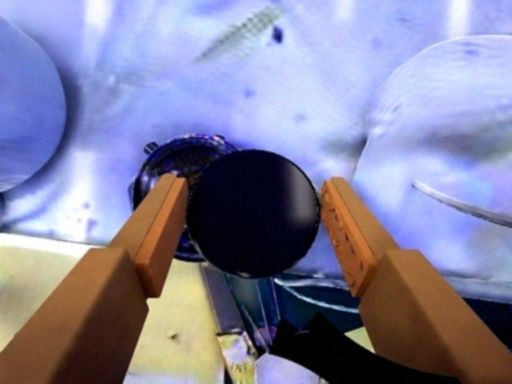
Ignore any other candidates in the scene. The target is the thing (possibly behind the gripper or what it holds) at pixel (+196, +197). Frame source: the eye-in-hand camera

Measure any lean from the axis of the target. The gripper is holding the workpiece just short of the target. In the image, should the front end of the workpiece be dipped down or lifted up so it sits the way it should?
up

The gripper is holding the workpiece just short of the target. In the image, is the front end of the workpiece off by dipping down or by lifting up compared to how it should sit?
down

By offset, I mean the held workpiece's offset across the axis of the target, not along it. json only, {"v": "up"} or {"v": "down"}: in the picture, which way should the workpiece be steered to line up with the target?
{"v": "up"}

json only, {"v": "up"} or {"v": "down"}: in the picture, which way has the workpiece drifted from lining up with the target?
{"v": "down"}

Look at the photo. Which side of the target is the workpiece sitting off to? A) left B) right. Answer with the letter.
B

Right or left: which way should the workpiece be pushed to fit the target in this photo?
It should be pushed to the left.

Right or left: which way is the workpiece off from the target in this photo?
It's off to the right.
